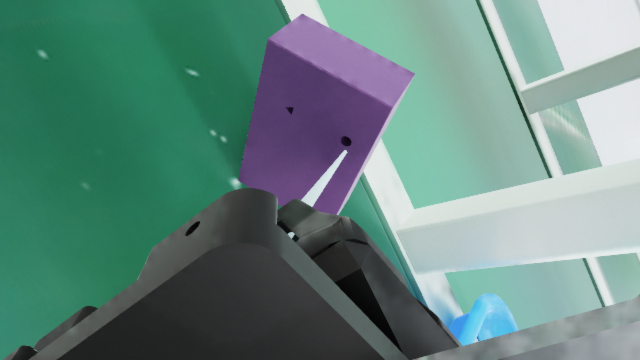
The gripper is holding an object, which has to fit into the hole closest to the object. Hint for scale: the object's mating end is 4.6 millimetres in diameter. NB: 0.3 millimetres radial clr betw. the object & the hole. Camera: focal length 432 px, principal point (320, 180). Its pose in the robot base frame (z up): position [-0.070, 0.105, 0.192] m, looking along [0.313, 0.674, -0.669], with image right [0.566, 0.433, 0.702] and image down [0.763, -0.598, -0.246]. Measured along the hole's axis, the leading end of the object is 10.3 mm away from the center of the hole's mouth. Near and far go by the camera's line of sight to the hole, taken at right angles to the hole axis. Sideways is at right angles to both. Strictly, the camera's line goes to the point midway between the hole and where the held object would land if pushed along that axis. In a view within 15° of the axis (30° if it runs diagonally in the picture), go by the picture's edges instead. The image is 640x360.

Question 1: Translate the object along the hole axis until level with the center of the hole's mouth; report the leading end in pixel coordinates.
(355, 137)
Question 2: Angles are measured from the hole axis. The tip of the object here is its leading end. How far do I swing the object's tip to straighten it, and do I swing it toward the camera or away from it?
16°, away from the camera
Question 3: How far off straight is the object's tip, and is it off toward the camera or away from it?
16°, toward the camera
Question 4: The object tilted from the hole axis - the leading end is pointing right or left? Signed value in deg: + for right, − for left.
1
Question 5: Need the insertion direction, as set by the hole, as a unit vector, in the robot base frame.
[0.00, 1.00, 0.00]
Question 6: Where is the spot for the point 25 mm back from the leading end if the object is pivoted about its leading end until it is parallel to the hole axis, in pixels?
(319, 188)
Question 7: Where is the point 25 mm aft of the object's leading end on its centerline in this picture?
(312, 196)
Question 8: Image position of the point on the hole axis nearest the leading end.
(336, 154)
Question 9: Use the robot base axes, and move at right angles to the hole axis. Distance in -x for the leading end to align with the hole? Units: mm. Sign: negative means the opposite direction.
0
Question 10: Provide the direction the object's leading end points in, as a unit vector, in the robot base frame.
[-0.10, 0.96, 0.26]
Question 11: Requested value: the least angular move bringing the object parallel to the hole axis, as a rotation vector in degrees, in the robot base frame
[-15, 0, -6]
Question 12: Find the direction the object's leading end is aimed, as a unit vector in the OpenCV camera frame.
[0.54, -0.72, 0.45]
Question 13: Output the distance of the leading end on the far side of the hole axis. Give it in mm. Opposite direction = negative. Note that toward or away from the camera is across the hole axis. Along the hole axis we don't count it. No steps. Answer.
-5
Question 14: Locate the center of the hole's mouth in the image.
(345, 141)
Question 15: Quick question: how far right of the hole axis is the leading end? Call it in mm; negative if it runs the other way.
2
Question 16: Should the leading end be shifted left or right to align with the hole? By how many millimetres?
Left, 2 mm
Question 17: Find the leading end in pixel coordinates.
(345, 151)
